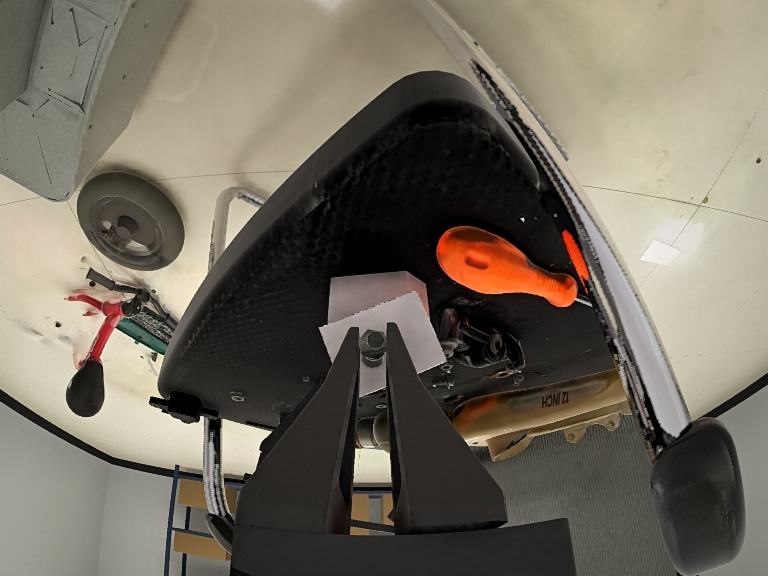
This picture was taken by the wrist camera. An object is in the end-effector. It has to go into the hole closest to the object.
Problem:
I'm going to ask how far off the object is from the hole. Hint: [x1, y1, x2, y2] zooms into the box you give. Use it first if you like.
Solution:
[330, 310, 430, 410]
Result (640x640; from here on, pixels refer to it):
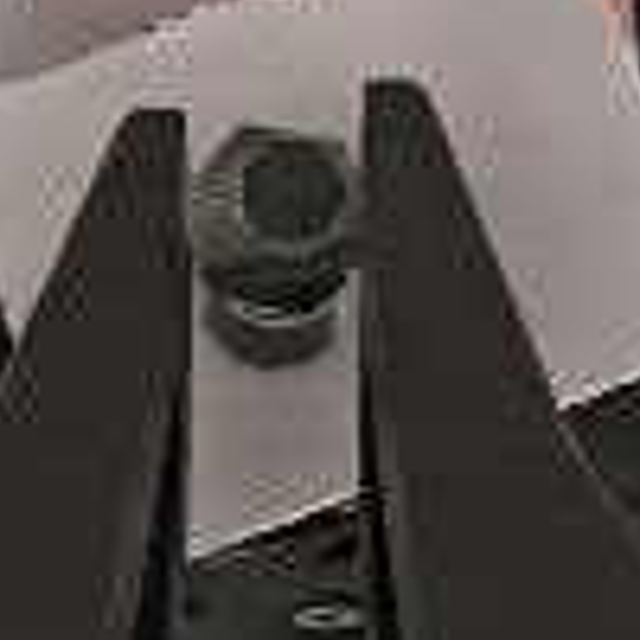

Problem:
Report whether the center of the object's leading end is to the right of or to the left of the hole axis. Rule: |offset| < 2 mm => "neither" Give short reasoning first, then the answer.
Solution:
Leading end at (278, 254), hole at (273, 297)
Gap along the axis ≈ 12.3 mm
Pushed straight in, it lands at (276, 274)
Its miss has a component of 2.3 px to the right
Scale that way ≈ 14.34 px/mm
Offset = 2.3 / 14.34 = 0.2 mm
=> neither

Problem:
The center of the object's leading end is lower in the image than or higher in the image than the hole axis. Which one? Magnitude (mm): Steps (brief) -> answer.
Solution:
Leading end at (278, 254), hole at (273, 297)
Gap along the axis ≈ 12.3 mm
Pushed straight in, it lands at (276, 274)
Its miss has a component of 23.4 px toward the top of the picture
Scale that way ≈ 14.2 px/mm
Offset = 23.4 / 14.2 = 1.6 mm
=> Higher, 1.6 mm

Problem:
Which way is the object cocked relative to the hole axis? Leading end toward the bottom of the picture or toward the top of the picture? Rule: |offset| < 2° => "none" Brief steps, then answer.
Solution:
Leading end at (278, 254)
30 mm back along its center line: (289, 195)
If it were straight, that would be at (287, 188)
The difference has a component of 7.2 px toward the bottom of the picture
At about 18.75 px/mm, that's 7.2 / 18.75 = 0.4 mm
Its tail end leans asin(0.4 / 30) = 1° that way, so its leading end points toward the top of the picture
=> none

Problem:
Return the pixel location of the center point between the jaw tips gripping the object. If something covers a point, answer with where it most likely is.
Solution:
(273, 156)

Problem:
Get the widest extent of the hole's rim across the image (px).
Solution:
148 px

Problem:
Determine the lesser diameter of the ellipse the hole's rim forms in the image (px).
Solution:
143 px

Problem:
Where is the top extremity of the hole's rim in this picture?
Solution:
(274, 224)

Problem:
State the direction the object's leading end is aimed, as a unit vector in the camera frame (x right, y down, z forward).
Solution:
[-0.05, 0.26, 0.96]
